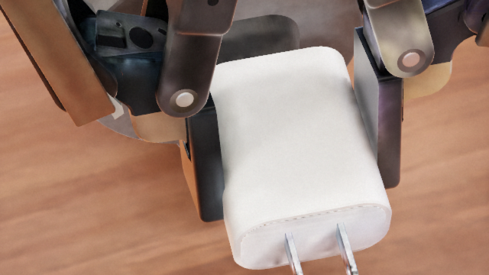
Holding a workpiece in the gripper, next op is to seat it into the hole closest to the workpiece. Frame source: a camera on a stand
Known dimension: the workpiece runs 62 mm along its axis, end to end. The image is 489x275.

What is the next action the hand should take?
Shift the workpiece 10.0 mm left. Then guide it straight in.
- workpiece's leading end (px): (268, 80)
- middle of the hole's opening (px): (220, 56)
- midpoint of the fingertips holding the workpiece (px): (290, 182)
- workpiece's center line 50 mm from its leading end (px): (316, 247)
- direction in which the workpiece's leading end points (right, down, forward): [-0.22, -0.82, 0.53]
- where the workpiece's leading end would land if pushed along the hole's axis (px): (257, 45)
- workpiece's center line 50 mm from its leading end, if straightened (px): (319, 244)
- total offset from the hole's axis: 10.0 mm
